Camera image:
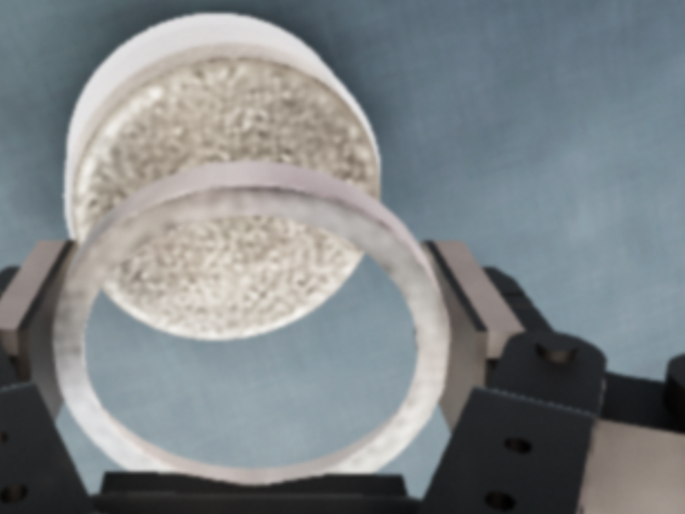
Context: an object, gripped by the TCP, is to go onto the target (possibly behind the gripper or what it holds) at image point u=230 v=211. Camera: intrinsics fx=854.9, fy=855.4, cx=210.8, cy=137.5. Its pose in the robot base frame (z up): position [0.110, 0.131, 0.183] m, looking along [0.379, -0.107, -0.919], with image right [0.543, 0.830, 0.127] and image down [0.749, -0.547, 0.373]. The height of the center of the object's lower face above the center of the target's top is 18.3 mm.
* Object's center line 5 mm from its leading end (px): [249, 350]
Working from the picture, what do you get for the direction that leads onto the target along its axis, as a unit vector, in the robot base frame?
[0.00, 0.00, -1.00]
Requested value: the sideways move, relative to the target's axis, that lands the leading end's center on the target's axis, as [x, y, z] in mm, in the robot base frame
[-10.8, 6.6, 0.0]
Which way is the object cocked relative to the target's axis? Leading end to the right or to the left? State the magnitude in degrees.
Right, 10°
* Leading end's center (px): [249, 330]
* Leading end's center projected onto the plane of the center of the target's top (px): [232, 272]
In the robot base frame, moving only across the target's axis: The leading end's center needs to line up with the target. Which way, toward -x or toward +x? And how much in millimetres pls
-x, 10.8 mm
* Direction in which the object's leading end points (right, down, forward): [0.03, -0.41, 0.91]
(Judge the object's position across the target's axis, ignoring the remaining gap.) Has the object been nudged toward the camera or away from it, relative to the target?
Away from it
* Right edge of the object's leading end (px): [438, 292]
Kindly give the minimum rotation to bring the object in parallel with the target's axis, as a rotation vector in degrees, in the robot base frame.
[-9, 3, 0]
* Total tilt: 10°
